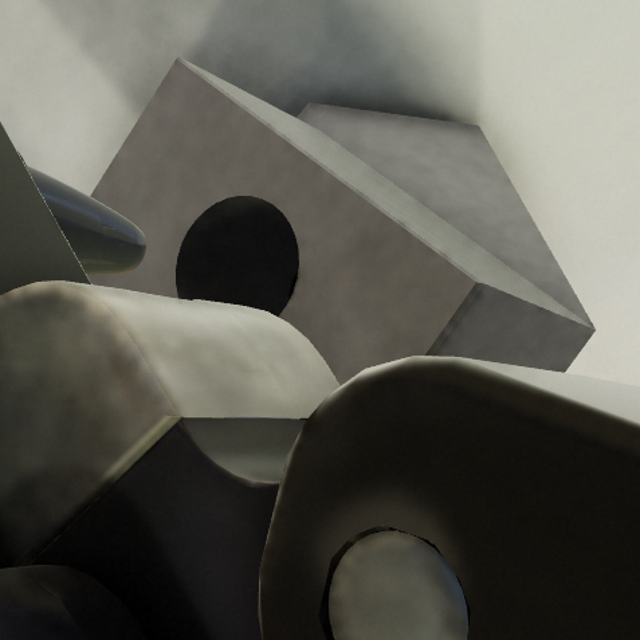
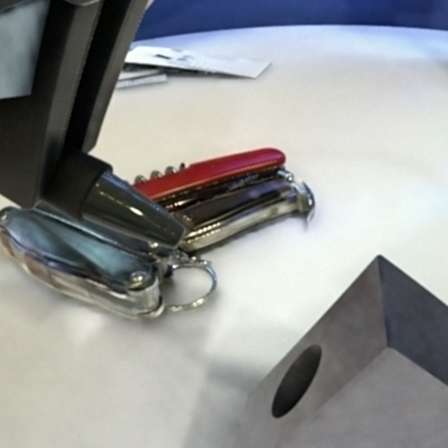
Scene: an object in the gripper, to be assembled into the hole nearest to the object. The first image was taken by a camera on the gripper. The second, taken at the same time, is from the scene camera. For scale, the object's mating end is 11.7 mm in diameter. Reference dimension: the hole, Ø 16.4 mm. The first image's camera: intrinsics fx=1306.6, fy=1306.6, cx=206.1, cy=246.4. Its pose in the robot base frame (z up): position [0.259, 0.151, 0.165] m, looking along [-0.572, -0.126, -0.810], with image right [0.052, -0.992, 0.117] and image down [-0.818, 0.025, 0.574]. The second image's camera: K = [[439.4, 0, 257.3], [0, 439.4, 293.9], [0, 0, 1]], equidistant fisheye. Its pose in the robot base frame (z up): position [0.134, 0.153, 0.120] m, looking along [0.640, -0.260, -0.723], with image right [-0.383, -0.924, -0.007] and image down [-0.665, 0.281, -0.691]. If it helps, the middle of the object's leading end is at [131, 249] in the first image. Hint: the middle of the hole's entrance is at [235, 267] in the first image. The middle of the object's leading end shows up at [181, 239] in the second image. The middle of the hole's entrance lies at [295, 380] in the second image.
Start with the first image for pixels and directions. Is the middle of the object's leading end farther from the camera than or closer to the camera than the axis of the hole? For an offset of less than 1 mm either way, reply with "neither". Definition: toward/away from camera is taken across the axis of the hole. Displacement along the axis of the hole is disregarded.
closer
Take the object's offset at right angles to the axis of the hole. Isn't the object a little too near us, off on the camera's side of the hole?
Yes
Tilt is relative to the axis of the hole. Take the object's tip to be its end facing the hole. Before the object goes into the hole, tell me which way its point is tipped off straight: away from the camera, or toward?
Toward
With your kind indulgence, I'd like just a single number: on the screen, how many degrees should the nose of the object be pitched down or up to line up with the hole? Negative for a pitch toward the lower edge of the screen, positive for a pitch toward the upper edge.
-2°
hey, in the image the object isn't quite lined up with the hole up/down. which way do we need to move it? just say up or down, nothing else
up
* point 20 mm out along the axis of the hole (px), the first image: [125, 232]
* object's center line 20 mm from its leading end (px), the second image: [83, 186]
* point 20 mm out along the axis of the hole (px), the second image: [206, 325]
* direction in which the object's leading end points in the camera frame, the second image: [0.87, 0.47, 0.15]
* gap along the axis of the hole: 32.1 mm
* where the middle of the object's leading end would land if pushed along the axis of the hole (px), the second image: [331, 337]
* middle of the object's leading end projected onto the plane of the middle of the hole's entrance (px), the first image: [314, 304]
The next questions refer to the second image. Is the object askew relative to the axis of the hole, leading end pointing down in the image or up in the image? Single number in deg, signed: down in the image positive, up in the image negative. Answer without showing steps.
-4
